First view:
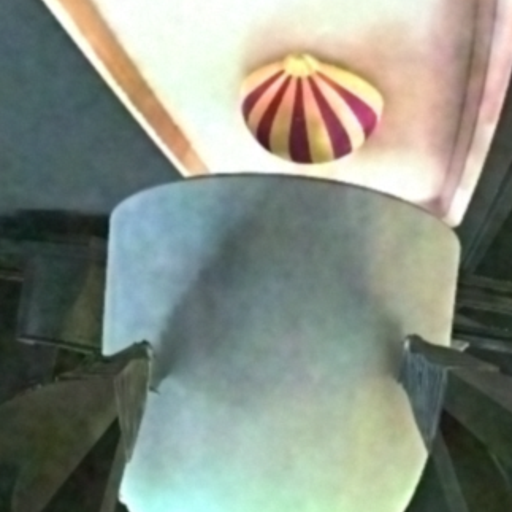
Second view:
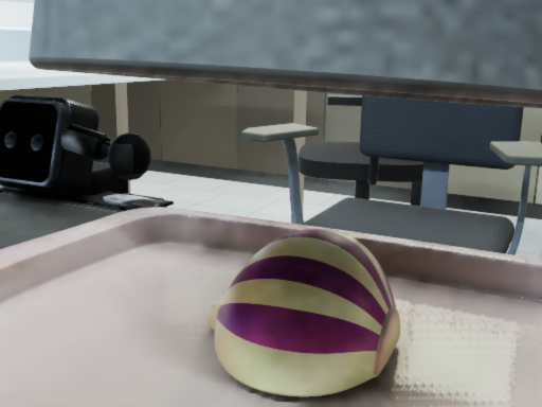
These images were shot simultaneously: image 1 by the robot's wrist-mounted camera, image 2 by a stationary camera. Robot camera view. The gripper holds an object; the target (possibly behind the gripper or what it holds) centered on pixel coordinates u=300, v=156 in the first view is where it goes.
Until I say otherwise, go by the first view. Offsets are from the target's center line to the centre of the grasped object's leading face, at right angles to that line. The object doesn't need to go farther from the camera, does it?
Yes, it does.

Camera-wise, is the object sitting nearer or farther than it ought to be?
nearer

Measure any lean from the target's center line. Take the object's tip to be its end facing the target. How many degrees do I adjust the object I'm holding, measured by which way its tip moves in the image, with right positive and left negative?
5°
